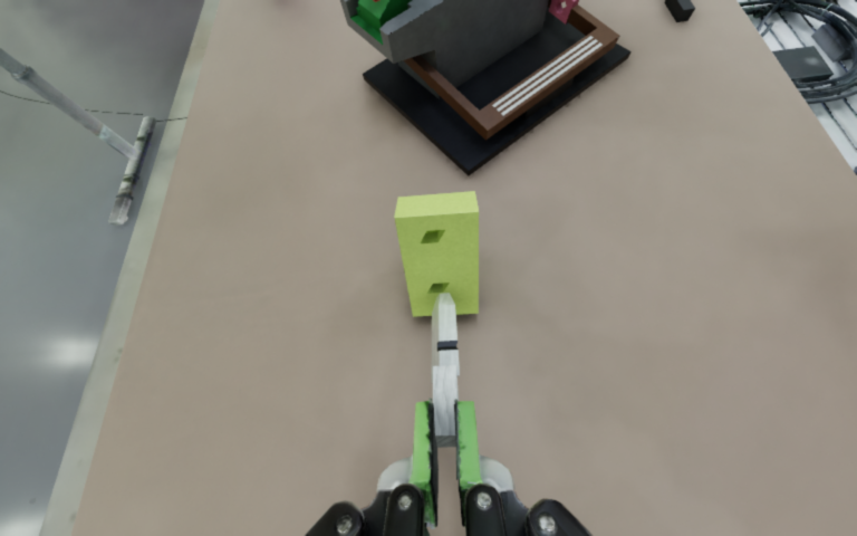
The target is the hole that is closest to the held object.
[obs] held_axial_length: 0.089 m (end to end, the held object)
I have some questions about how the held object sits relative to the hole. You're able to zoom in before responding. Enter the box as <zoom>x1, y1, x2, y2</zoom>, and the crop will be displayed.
<zoom>380, 260, 500, 380</zoom>
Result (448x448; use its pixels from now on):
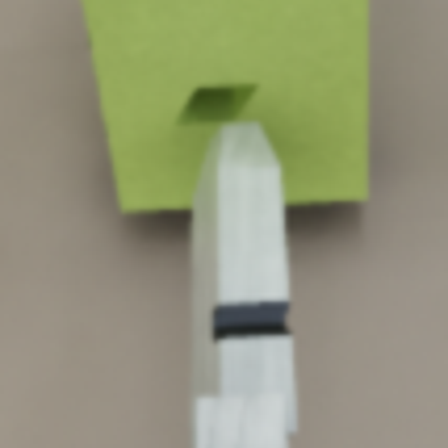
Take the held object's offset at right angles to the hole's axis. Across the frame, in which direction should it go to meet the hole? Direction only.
left
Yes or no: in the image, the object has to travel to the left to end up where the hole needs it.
Yes
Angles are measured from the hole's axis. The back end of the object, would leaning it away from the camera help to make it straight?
No
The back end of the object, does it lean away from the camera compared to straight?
Yes
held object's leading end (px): [234, 131]
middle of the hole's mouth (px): [215, 104]
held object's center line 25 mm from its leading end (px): [237, 248]
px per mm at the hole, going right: 5.7
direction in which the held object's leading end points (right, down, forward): [0.01, -0.68, 0.74]
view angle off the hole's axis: 43°
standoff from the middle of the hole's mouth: 6 mm
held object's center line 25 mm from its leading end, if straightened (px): [236, 242]
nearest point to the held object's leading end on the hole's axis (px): [215, 127]
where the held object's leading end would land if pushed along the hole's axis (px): [234, 108]
